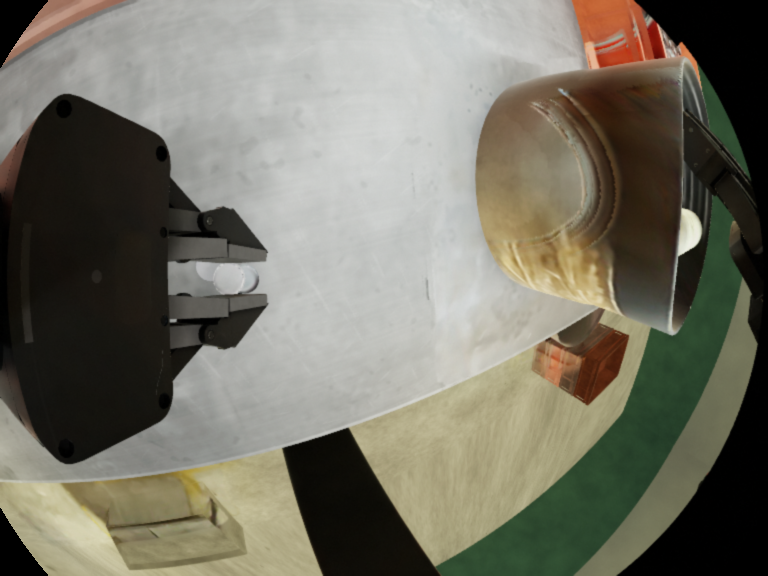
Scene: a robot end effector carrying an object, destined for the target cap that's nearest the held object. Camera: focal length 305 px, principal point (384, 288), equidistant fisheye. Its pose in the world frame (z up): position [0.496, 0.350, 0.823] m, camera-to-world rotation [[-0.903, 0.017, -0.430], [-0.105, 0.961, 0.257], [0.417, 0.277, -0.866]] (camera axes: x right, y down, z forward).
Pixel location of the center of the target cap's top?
(244, 279)
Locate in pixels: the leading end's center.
(229, 278)
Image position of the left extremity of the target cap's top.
(229, 281)
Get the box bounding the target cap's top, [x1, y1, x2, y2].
[230, 264, 259, 294]
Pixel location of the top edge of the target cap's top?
(242, 264)
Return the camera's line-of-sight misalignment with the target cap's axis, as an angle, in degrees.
14.6°
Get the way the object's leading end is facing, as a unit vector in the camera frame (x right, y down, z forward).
[-0.28, -0.07, 0.96]
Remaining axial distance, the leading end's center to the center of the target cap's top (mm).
Hard to tell when looking along the axis: about 9 to 30 mm. A side view would settle it.
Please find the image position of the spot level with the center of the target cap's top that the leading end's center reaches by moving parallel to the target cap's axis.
(231, 271)
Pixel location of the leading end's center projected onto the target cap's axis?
(244, 287)
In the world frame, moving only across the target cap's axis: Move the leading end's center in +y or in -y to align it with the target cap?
+y
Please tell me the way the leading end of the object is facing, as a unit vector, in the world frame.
[-0.16, 0.21, -0.96]
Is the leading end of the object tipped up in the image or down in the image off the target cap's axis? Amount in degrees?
Can't tell exactly from this view: probably between 0.0° and 31.0° down. I'd look again from closer, or from another side.
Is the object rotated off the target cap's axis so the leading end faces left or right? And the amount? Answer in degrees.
Unclear from this view: probably between 9.0° left and 23.0° right. I'd look again from closer, or from another side.
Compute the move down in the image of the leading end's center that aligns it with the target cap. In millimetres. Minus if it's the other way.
+6.3
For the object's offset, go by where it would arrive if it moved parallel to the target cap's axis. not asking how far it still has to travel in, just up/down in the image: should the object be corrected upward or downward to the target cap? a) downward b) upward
a
